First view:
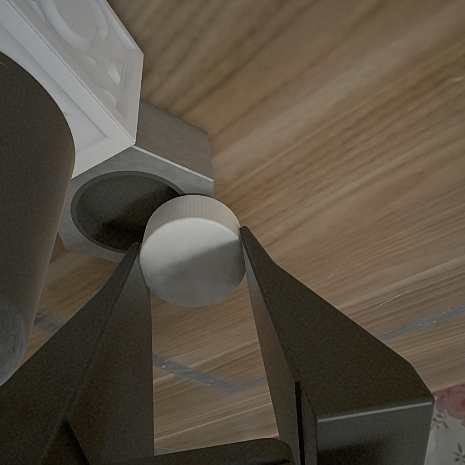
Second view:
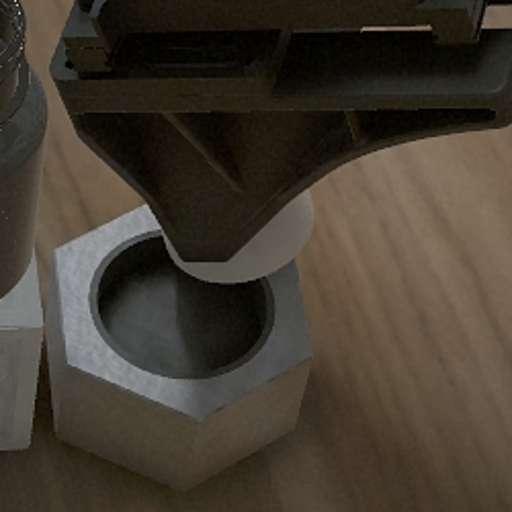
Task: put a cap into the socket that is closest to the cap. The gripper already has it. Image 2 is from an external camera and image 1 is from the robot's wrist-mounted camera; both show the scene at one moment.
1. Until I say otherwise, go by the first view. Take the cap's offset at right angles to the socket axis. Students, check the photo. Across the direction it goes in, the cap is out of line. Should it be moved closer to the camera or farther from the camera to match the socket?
Closer
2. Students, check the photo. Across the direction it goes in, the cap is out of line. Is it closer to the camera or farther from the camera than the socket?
Farther
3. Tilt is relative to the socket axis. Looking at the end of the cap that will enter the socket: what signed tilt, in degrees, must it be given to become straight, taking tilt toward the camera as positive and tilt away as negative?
19°
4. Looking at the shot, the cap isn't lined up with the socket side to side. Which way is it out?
Right
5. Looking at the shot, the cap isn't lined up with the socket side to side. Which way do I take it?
Left
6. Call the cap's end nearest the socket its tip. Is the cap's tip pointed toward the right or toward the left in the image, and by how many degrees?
Toward the right, 4°
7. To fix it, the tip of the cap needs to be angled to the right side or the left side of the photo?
It needs to be angled to the left side.
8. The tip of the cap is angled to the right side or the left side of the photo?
It is angled to the right side.
